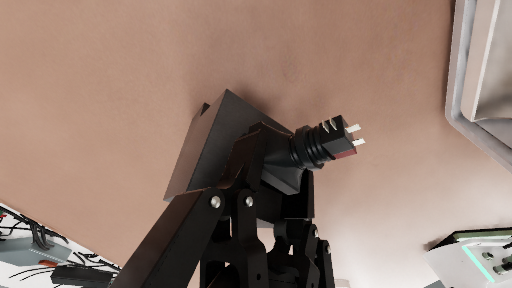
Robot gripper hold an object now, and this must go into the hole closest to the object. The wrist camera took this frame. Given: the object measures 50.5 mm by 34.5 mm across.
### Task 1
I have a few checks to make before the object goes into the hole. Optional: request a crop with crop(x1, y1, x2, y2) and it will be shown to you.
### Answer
crop(160, 18, 430, 288)
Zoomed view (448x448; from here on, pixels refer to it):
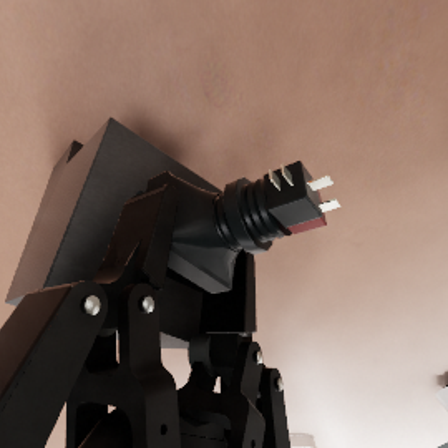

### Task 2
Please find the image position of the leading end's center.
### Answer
[180, 238]

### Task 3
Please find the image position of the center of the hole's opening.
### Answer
[171, 242]

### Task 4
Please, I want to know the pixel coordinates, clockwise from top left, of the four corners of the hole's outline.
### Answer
[137, 188], [212, 232], [203, 293], [118, 254]

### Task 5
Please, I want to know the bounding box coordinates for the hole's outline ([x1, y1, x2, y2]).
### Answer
[118, 188, 212, 293]

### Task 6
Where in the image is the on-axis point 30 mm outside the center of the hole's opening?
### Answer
[213, 226]

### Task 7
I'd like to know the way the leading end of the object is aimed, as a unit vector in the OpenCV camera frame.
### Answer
[-0.75, 0.32, 0.58]

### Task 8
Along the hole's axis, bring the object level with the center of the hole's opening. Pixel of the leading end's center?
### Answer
[157, 246]

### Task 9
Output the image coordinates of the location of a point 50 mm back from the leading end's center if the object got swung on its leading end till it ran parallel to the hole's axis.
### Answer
[276, 203]

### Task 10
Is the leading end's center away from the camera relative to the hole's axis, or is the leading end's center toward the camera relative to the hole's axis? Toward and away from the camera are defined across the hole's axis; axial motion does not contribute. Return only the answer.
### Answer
toward

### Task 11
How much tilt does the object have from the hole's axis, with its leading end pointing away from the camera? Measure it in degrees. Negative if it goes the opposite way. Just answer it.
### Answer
-13.7

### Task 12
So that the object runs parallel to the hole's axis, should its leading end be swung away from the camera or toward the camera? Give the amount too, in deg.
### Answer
away, 13.7°
